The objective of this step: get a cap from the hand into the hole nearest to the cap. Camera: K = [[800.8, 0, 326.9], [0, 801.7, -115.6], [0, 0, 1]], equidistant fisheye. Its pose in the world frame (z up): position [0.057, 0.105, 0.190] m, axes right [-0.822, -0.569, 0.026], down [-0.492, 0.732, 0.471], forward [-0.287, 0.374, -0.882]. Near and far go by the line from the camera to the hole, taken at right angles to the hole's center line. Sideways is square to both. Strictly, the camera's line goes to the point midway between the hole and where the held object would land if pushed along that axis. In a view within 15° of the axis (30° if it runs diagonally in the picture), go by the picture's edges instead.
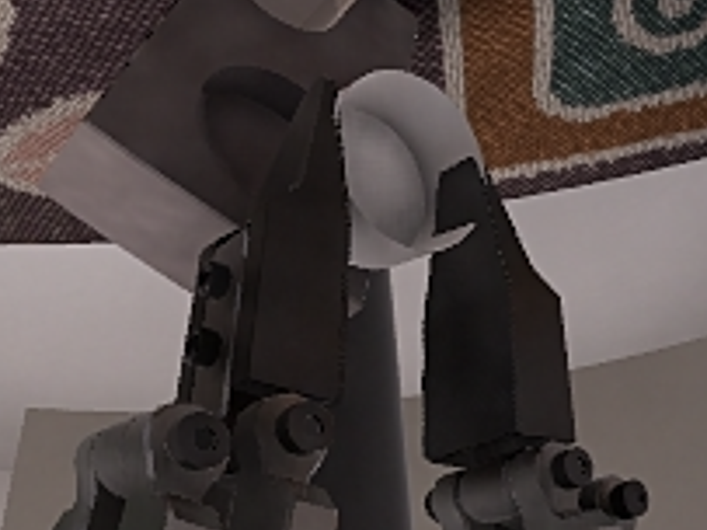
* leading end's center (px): (360, 184)
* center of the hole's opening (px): (280, 137)
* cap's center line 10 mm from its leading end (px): (394, 167)
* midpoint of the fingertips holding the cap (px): (392, 114)
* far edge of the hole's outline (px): (320, 103)
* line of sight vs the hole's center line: 52°
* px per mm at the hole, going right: 5.3
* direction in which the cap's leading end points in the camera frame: [-0.56, 0.55, 0.63]
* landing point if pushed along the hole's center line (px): (337, 204)
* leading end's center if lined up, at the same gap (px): (301, 115)
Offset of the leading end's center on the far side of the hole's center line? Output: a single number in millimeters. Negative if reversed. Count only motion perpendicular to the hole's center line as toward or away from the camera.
-2.3
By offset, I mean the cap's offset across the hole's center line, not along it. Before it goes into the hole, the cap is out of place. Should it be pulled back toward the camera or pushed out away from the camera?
Pushed out
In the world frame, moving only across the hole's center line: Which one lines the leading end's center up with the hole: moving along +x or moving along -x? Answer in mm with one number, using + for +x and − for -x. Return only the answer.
12.7
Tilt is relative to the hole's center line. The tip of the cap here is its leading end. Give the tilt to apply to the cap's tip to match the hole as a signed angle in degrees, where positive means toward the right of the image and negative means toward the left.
+10°
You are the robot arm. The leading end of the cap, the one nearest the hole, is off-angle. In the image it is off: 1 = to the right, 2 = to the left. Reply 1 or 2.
2
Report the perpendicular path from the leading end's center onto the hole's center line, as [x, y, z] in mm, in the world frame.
[12.7, 0.0, -10.9]
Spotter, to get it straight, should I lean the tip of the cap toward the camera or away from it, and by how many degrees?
Toward the camera, 15°
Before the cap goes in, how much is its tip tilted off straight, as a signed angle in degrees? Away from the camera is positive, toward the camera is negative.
+15°
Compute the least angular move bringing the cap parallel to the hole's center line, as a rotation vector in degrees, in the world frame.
[18, 0, 0]
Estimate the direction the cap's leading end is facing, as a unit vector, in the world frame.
[0.01, 0.95, -0.31]
